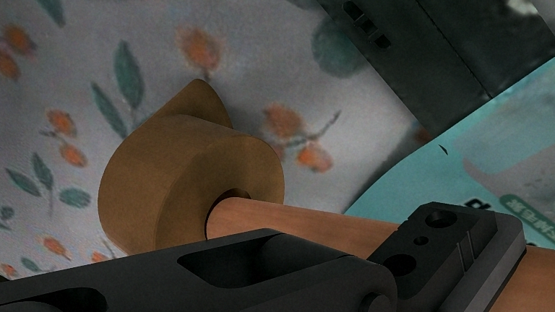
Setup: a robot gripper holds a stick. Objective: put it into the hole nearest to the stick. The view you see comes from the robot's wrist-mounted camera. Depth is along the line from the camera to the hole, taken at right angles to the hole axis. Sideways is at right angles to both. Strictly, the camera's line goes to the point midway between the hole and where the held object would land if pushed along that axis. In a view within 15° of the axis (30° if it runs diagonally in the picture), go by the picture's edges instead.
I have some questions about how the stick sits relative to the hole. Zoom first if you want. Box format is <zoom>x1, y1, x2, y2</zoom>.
<zoom>170, 150, 290, 270</zoom>
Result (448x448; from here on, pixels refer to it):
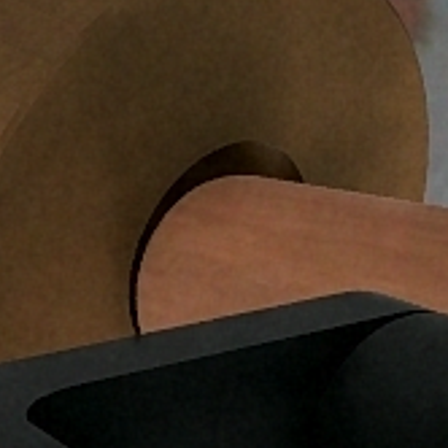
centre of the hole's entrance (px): (223,254)
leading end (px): (221,281)
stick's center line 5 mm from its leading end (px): (245,288)
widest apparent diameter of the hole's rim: 243 px
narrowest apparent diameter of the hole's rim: 155 px
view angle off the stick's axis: 36 degrees
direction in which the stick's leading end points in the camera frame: [-0.66, -0.02, 0.75]
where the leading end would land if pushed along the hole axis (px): (204,272)
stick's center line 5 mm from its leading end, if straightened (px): (250,297)

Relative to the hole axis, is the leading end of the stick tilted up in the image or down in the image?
down

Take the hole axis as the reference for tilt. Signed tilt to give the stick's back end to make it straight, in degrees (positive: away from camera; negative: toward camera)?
+15°
